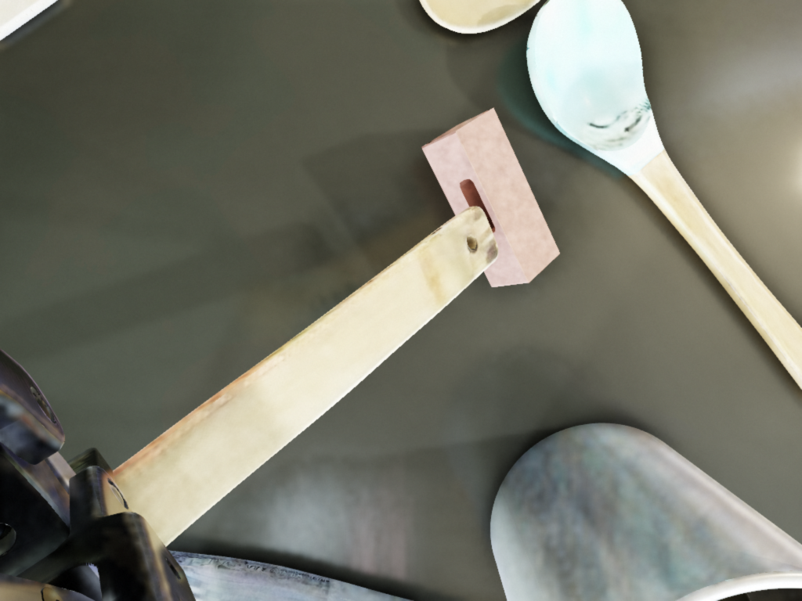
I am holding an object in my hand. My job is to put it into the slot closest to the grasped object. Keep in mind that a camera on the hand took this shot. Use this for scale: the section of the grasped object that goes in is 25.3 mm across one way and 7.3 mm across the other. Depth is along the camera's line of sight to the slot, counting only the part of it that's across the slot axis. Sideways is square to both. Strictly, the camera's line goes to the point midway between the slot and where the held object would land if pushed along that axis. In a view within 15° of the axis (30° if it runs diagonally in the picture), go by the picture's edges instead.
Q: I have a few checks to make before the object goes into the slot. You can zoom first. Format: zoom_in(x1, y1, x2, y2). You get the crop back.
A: zoom_in(260, 70, 590, 400)
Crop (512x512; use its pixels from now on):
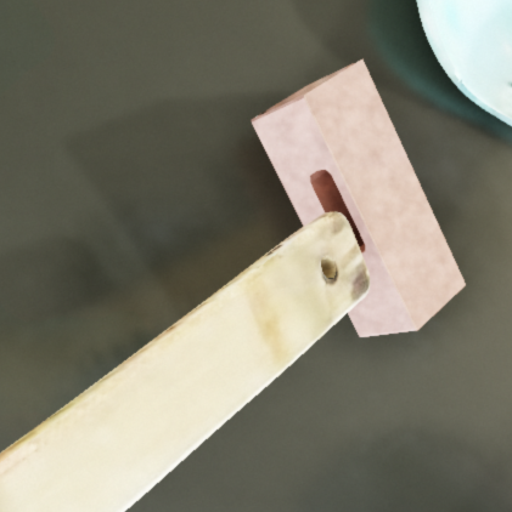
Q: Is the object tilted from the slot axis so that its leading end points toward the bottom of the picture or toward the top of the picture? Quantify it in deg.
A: 0°
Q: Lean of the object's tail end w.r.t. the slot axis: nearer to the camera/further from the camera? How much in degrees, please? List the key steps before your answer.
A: Leading end at (352, 248)
50 mm back along its center line: (249, 331)
If it were straight, that would be at (230, 346)
The difference has a component of 20.8 px nearer to the camera
At about 2.35 px/mm, that's 20.8 / 2.35 = 8.9 mm
Its tail end leans asin(8.9 / 50) = 10° that way, so its leading end points further from the camera
Answer: 10° nearer
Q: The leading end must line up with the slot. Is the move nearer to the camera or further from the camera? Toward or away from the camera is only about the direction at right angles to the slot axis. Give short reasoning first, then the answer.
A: Leading end at (352, 248), slot at (337, 213)
Gap along the axis ≈ 9.2 mm
Pushed straight in, it lands at (372, 233)
Its miss has a component of 15.2 px nearer to the camera
Scale that way ≈ 2.55 px/mm
Offset = 15.2 / 2.55 = 6.0 mm
Answer: further
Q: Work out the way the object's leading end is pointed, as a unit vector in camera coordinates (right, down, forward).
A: [0.58, -0.47, 0.67]
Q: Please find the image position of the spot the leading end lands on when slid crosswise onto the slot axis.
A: (317, 228)
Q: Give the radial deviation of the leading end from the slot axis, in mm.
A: 11.7
